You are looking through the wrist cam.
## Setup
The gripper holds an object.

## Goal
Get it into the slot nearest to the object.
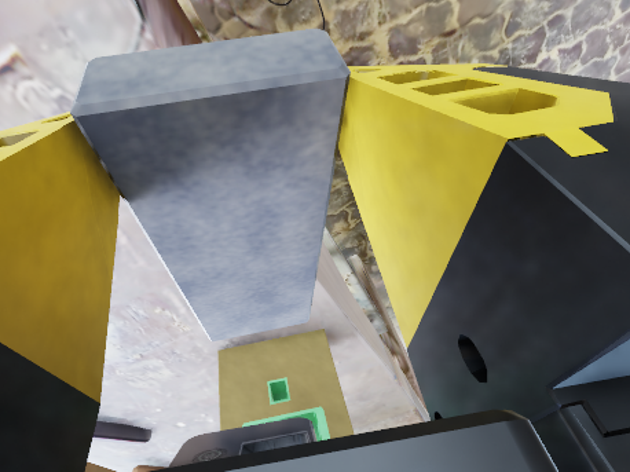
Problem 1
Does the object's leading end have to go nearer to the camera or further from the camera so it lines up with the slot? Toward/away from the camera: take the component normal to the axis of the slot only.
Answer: nearer
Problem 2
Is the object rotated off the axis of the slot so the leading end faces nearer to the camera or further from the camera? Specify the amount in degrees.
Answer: further, 13 degrees
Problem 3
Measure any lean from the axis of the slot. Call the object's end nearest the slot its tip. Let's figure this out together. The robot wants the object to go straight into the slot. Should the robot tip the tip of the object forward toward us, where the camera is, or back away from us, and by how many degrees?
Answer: Forward toward us, 13 degrees.
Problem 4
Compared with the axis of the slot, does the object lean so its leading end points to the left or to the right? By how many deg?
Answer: left, 1 degree
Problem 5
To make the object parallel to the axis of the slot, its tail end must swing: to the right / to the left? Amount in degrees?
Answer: left, 1 degree
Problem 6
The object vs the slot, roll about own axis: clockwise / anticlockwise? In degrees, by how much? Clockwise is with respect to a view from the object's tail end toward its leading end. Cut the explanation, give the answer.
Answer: anticlockwise, 1 degree
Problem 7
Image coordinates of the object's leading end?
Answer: [257, 314]
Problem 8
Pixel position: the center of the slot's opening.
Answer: [285, 433]
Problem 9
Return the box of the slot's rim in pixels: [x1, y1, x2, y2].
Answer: [249, 411, 322, 457]
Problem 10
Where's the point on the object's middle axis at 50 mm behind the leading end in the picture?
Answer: [251, 281]
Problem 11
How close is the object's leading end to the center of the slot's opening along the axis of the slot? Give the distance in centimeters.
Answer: Unclear from this far: about 15.2 to 19.1 cm. A closer look would help.
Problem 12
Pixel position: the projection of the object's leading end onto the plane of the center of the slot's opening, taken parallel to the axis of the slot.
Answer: [283, 423]
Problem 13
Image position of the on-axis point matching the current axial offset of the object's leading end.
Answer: [259, 326]
